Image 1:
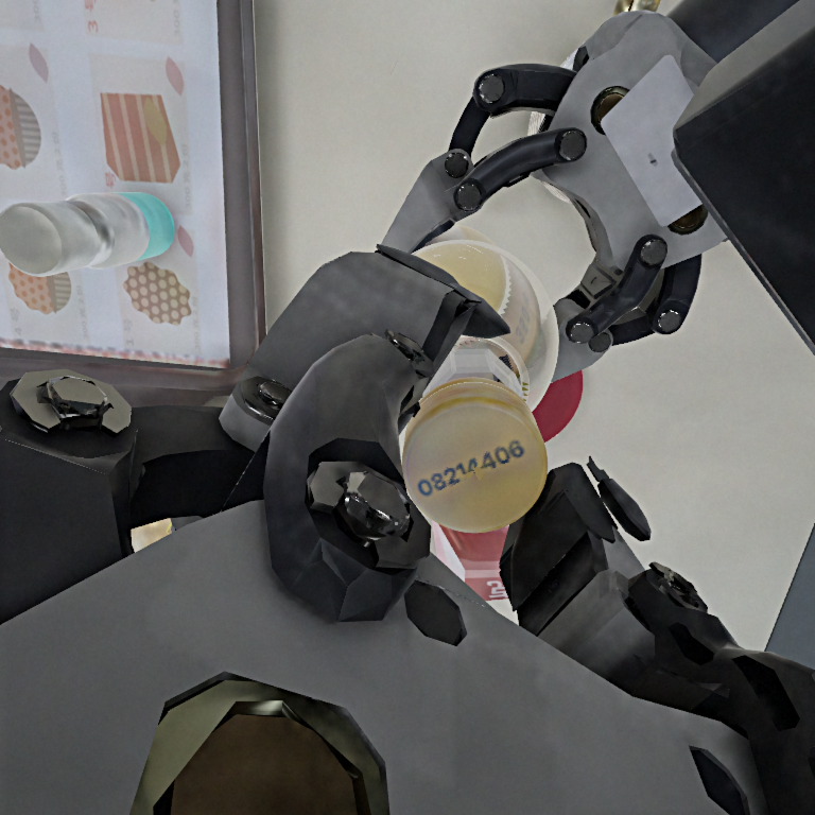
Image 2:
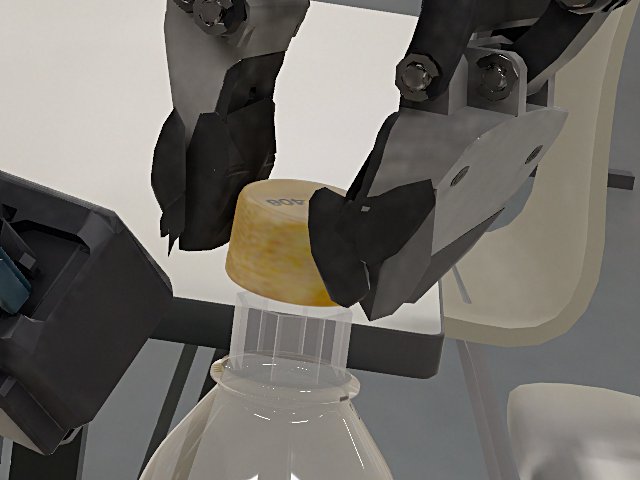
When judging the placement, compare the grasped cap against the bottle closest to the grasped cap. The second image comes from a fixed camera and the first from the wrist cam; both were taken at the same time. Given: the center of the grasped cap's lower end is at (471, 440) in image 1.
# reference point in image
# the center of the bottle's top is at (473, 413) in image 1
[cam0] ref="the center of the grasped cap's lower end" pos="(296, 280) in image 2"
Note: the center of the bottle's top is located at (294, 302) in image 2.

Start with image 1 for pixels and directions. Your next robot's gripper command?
Swing the grasped cap's rear end 5.6° away from the camera, pivoting on its leading end. Move the grasped cap 0.15 cm right and 0.49 cm toward the camera. Then guide it straight on.
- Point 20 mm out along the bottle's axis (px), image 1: (480, 453)
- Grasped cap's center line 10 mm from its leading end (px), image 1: (472, 456)
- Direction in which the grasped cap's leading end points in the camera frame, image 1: [0.07, -0.28, 0.96]
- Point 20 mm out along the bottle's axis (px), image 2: (306, 205)
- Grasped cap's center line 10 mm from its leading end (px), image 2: (304, 234)
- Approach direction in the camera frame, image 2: [-0.13, 0.96, 0.23]
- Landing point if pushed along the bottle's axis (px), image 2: (294, 296)
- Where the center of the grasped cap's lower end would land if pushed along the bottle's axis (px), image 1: (470, 434)

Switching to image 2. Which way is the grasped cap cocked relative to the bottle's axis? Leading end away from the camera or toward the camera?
Away

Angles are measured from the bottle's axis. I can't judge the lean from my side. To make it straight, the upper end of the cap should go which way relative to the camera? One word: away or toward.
away
